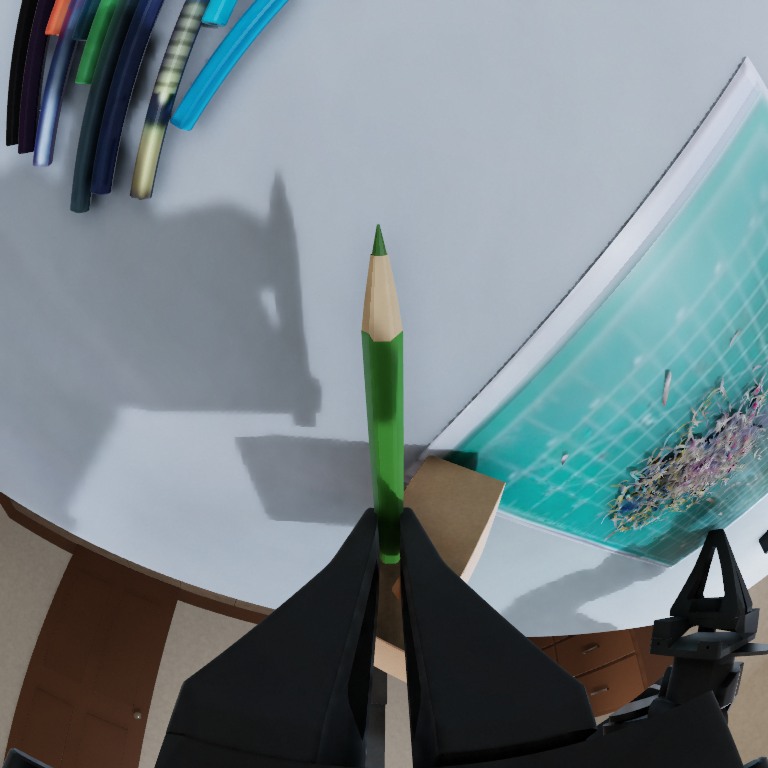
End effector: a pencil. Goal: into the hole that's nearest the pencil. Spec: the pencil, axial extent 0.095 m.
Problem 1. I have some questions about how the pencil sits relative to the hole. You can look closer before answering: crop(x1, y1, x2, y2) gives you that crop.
crop(300, 500, 450, 650)
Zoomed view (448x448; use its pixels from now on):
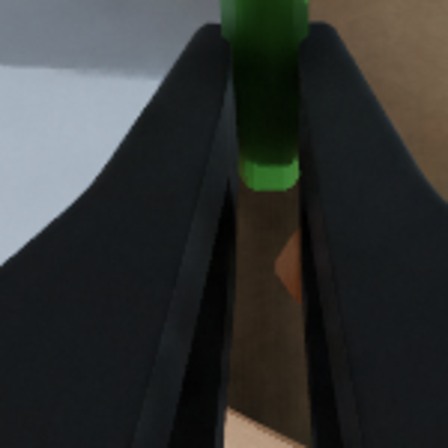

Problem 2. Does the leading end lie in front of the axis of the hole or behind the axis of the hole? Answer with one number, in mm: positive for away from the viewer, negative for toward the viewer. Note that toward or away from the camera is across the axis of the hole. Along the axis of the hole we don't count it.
8.2

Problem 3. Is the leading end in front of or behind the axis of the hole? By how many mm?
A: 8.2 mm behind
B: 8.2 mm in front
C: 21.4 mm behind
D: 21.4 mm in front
A

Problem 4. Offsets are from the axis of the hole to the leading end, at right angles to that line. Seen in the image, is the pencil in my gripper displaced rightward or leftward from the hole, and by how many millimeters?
Leftward, 6.0 mm

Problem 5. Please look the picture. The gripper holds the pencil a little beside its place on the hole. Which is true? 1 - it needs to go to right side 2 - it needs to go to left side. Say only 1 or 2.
1

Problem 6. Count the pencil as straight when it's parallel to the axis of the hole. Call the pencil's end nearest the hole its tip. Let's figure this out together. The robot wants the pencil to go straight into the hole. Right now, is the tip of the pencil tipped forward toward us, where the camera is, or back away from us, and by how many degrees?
Forward toward us, 4 degrees.

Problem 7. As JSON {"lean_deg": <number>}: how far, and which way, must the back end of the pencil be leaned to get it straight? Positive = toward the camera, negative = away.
{"lean_deg": 4}

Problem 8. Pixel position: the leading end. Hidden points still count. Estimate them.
[270, 163]

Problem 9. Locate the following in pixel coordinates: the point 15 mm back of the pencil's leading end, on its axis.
[267, 82]

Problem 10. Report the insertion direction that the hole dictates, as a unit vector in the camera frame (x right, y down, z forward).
[0.03, 0.80, 0.59]

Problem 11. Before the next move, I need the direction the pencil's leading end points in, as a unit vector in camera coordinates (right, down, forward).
[0.03, 0.84, 0.53]

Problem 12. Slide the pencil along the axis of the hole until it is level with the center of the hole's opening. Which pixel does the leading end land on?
[271, 200]
